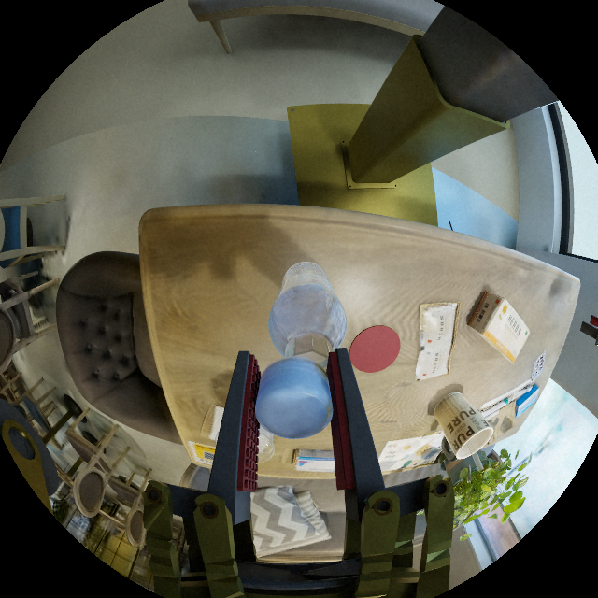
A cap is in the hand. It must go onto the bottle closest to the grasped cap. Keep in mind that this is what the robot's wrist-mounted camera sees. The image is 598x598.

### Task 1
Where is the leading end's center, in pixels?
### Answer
(294, 383)
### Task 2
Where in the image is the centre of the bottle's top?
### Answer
(309, 370)
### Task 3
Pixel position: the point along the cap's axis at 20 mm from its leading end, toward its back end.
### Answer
(293, 413)
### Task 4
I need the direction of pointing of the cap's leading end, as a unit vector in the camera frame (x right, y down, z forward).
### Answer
[0.00, -0.28, 0.96]
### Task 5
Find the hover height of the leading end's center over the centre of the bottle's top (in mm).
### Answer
14.4 mm
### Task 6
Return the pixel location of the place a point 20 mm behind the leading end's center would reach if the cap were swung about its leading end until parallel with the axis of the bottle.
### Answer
(293, 413)
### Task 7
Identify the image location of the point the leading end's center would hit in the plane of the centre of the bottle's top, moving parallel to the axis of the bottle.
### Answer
(295, 366)
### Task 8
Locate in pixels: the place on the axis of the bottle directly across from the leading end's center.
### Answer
(310, 387)
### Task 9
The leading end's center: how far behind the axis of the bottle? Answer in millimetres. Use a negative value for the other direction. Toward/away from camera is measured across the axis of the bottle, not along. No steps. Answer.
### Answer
-2.5
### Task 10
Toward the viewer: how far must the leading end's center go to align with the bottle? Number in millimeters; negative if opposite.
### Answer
-2.5
